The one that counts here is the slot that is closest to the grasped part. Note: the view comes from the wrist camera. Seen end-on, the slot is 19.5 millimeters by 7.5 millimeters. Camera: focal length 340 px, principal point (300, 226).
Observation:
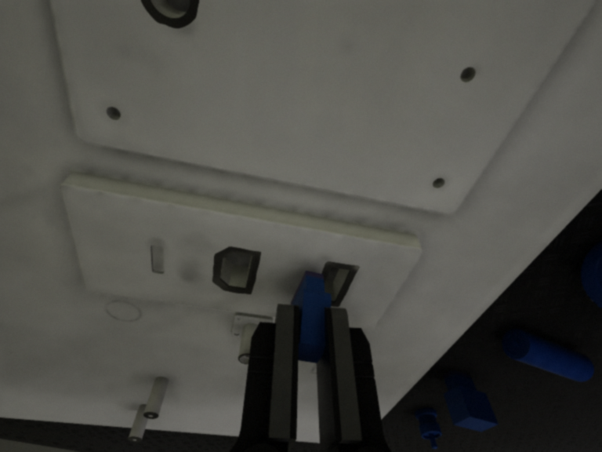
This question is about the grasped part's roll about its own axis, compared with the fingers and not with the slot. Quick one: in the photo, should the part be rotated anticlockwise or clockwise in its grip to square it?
It should be rotated anticlockwise in its grip.
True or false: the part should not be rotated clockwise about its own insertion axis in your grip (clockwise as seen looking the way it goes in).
True
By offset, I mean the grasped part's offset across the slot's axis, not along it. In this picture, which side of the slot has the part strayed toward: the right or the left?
It has strayed toward the left.
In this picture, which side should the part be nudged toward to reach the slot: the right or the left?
It should be nudged toward the right.
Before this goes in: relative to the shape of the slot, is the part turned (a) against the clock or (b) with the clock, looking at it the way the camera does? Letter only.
b
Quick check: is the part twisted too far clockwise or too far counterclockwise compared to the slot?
clockwise
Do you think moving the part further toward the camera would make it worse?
Yes
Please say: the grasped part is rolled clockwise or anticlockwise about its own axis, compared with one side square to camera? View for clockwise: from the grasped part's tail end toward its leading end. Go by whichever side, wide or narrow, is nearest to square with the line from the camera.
Clockwise
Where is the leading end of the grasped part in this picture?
(306, 288)
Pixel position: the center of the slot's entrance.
(333, 285)
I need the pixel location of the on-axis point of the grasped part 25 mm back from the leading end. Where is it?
(308, 350)
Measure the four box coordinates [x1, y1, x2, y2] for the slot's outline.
[318, 267, 349, 302]
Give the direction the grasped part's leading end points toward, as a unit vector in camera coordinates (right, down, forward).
[-0.01, -0.63, 0.78]
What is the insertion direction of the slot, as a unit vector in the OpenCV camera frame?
[-0.01, -0.64, 0.77]
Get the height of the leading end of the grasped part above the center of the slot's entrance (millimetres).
3.0 mm
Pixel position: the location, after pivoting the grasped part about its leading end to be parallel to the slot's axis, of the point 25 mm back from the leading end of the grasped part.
(307, 351)
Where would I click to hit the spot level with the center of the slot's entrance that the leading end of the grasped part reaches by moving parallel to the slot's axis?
(306, 282)
